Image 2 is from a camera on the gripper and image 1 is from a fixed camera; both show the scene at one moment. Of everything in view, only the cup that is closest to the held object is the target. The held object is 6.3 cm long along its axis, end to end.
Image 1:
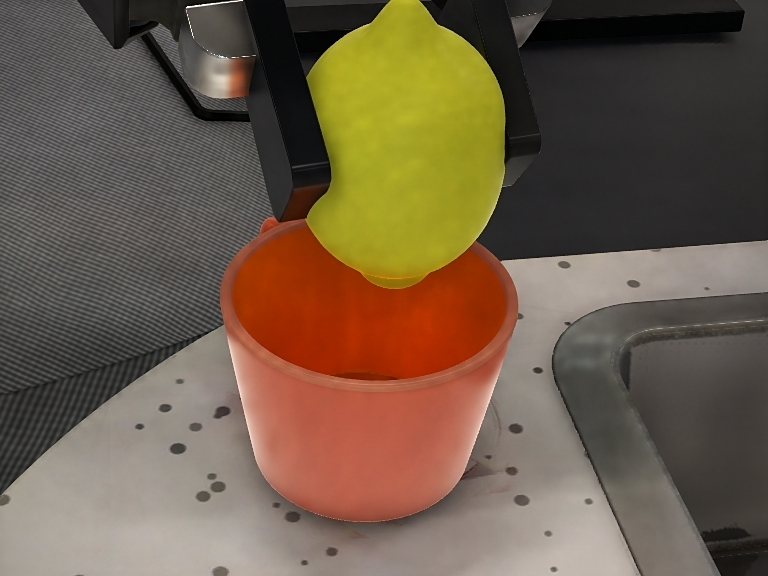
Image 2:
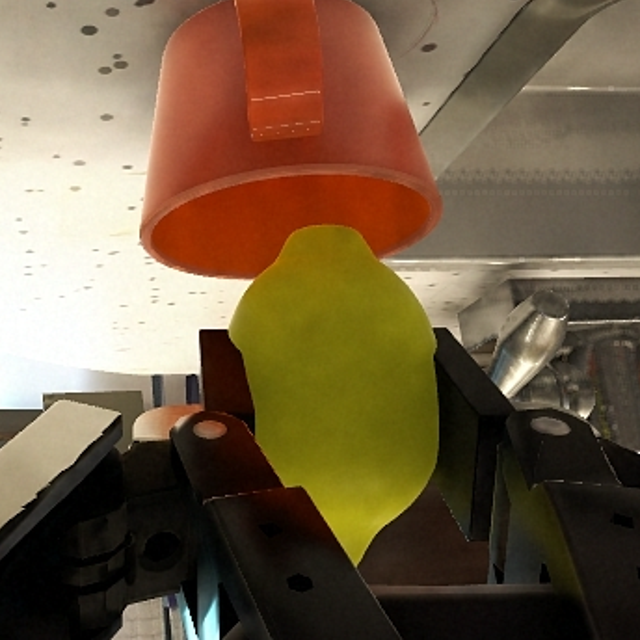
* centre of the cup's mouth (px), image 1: (369, 290)
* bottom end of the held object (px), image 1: (394, 273)
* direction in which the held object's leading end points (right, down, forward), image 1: [-0.03, 0.73, 0.68]
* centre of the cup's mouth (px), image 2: (288, 234)
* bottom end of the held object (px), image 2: (324, 227)
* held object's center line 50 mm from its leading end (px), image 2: (335, 501)
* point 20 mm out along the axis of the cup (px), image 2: (299, 334)
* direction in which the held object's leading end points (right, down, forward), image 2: [0.01, -0.97, 0.26]
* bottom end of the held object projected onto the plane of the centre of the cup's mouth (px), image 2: (323, 225)
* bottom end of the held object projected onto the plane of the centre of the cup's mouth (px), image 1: (394, 274)
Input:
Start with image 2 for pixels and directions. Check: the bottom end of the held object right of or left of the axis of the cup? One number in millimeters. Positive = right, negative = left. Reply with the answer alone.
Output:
6.8
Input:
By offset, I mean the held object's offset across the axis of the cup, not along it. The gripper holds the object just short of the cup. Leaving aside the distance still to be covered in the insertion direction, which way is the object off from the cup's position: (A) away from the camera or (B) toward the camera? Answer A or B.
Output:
B
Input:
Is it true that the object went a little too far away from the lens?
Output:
No
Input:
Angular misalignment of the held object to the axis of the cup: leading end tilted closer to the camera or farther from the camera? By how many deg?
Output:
closer, 5 degrees
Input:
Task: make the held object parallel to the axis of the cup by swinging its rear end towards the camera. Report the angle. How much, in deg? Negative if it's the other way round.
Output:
5
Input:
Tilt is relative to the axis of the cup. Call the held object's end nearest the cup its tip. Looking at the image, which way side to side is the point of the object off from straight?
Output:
Right
